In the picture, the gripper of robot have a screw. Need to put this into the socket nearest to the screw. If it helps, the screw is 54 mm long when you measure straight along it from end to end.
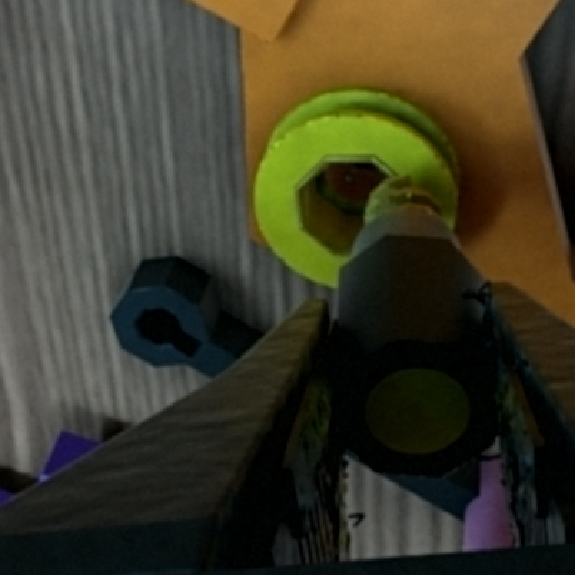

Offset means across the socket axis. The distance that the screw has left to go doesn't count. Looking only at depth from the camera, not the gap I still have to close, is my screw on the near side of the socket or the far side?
It's on the near side.

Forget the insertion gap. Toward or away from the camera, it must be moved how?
Away from the camera

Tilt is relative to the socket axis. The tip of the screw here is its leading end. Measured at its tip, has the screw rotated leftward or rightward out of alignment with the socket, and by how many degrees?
Leftward, 5.9°

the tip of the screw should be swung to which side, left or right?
right

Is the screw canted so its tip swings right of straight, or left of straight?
Left

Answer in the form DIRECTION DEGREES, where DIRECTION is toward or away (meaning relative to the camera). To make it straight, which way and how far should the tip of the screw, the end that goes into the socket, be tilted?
toward 3.6

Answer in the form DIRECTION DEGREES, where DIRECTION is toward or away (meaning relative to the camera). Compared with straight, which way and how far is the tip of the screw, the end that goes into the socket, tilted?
away 3.6

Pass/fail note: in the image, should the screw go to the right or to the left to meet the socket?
To the left
